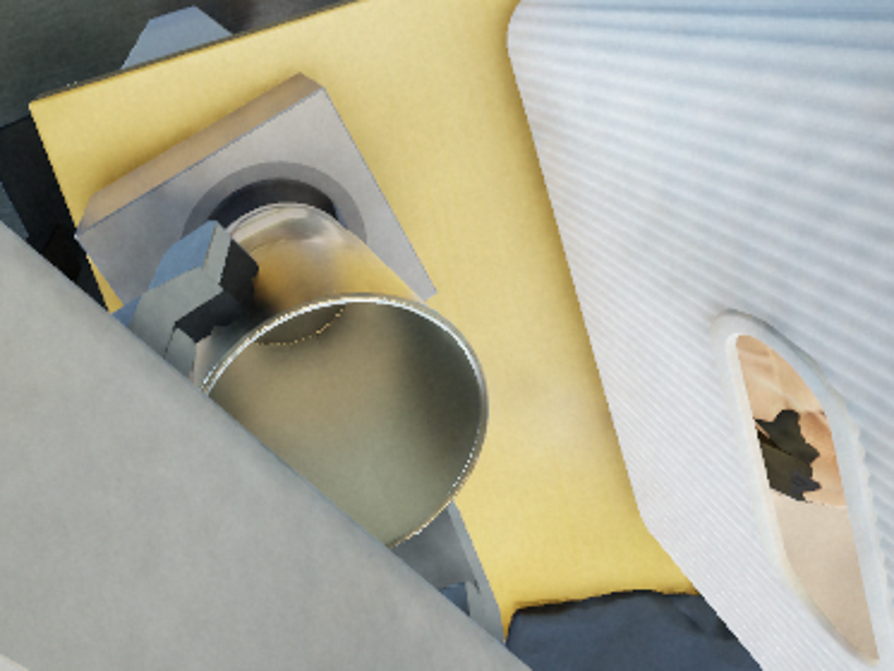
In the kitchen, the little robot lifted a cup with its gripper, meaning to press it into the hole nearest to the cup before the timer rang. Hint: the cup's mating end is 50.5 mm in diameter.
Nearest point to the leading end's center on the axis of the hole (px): (282, 271)
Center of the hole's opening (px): (275, 253)
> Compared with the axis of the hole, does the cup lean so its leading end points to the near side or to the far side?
Near side
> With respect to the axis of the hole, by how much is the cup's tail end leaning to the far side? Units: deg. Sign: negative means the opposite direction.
3
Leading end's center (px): (281, 272)
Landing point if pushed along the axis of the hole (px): (274, 255)
